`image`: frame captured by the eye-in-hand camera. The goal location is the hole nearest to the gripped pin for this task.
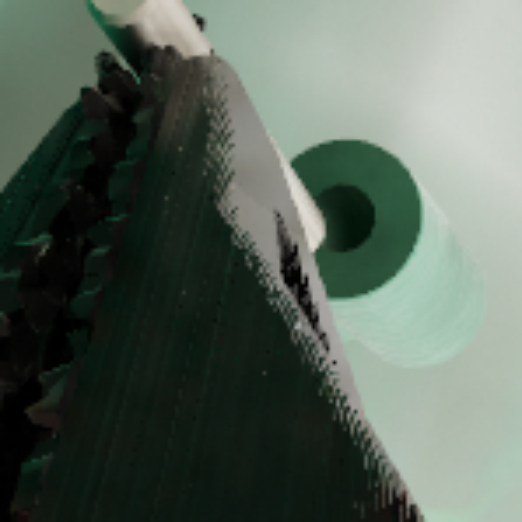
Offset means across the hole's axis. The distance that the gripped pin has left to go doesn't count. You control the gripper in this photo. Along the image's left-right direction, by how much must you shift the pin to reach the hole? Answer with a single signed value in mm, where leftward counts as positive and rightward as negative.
-3 mm
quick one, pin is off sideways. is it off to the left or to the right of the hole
to the left
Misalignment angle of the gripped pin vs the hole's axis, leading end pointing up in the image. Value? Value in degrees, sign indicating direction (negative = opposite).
-6
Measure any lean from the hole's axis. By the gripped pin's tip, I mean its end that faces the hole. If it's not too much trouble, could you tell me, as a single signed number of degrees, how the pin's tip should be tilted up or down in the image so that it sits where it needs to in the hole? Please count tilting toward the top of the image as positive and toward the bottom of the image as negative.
+6°
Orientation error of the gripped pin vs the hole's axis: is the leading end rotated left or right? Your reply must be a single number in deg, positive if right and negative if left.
0
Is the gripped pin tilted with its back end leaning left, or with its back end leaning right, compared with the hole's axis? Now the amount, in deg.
0 degrees
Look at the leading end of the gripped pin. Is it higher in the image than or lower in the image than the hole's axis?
lower
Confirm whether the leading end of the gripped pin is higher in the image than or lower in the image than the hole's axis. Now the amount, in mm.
3 mm lower
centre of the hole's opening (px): (341, 218)
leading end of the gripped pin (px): (294, 231)
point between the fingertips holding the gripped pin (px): (188, 109)
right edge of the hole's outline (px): (375, 216)
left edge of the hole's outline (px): (306, 220)
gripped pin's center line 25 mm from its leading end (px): (226, 135)
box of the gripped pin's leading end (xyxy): [263, 201, 325, 261]
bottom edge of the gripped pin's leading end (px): (293, 262)
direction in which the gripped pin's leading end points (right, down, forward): [0.22, 0.41, 0.88]
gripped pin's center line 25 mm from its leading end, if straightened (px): (223, 166)
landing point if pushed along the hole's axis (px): (313, 248)
